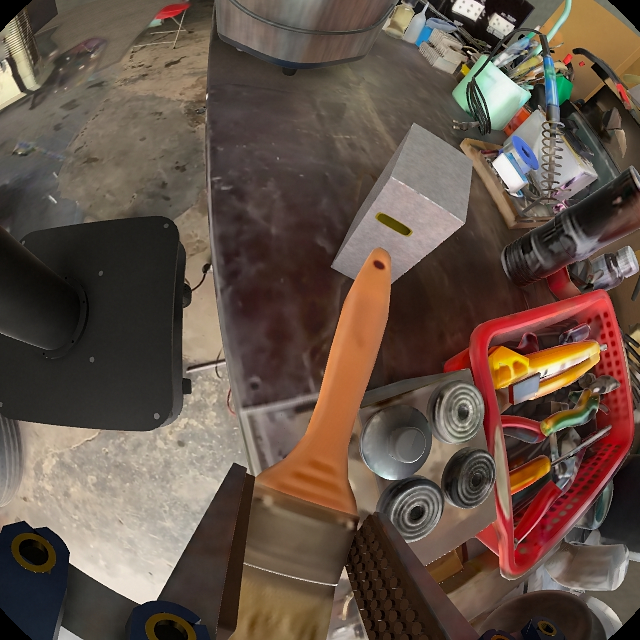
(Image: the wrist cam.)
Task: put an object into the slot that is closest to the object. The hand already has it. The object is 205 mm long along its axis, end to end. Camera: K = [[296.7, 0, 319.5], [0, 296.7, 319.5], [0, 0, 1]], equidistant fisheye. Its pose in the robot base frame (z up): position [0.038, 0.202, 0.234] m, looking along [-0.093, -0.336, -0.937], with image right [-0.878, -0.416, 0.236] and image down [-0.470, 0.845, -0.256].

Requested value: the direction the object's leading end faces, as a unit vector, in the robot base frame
[0.03, -0.96, -0.28]
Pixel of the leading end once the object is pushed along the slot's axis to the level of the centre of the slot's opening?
(391, 226)
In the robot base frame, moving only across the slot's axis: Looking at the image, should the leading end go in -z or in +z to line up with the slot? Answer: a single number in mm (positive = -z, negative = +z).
-3
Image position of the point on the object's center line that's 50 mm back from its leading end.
(363, 318)
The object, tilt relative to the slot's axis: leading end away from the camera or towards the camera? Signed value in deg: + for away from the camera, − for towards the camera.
15.9
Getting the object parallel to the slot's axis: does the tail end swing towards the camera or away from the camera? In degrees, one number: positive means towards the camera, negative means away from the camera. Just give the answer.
-15.9
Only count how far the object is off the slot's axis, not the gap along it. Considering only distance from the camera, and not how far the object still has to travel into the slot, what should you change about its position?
Move it closer to the camera
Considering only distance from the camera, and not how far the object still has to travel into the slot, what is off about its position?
It is too far from the camera
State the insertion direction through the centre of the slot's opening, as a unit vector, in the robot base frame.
[0.03, -1.00, 0.00]
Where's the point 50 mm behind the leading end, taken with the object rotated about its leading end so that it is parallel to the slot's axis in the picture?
(350, 329)
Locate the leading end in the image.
(382, 250)
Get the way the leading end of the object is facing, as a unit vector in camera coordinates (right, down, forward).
[0.30, -0.75, 0.58]
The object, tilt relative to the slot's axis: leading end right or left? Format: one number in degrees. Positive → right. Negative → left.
-4.0
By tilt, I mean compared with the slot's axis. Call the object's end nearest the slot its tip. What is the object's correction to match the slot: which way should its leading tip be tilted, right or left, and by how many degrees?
Right, 4.0 degrees
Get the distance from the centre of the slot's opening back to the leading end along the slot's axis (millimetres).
19 mm
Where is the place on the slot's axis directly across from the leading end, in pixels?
(385, 248)
